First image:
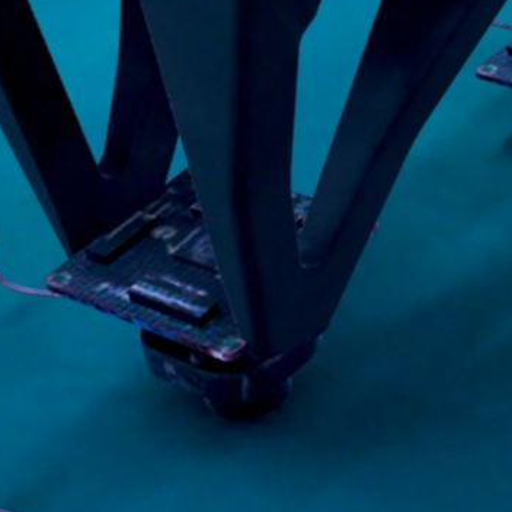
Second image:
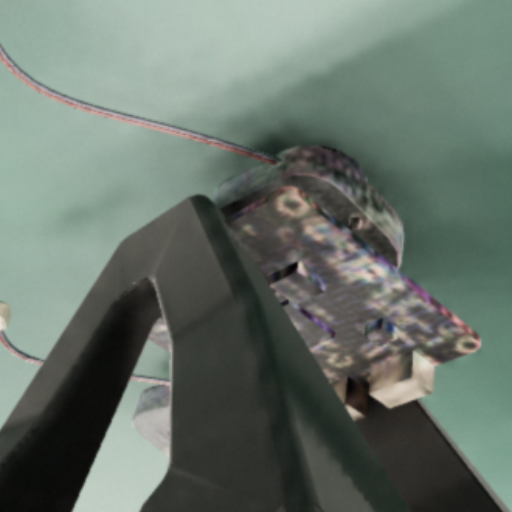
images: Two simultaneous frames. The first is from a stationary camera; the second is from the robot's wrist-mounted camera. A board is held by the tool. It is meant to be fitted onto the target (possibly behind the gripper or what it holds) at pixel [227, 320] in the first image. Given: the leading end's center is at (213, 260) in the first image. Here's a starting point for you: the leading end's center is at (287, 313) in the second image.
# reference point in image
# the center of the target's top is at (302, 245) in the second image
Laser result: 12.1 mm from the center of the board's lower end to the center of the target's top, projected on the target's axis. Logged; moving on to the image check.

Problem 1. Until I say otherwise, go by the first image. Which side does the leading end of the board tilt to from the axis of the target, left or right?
left

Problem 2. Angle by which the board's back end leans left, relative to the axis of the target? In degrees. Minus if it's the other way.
-2

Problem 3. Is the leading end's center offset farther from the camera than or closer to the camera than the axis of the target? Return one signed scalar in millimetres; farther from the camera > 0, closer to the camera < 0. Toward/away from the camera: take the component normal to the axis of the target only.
-0.3

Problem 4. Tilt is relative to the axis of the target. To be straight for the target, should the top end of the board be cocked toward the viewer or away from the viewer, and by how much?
Away from the viewer, 2°

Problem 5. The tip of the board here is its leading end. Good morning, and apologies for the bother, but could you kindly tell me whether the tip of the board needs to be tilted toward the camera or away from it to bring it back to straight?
Toward
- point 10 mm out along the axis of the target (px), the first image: (216, 269)
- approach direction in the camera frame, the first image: [0.16, 0.83, 0.54]
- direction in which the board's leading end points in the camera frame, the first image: [0.12, 0.82, 0.56]
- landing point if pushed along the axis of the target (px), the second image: (301, 247)
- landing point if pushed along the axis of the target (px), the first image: (227, 321)

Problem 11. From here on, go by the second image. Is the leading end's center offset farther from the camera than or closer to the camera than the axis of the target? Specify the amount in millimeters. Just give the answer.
0.4 mm farther

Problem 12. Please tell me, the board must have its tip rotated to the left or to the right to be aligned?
To the right.
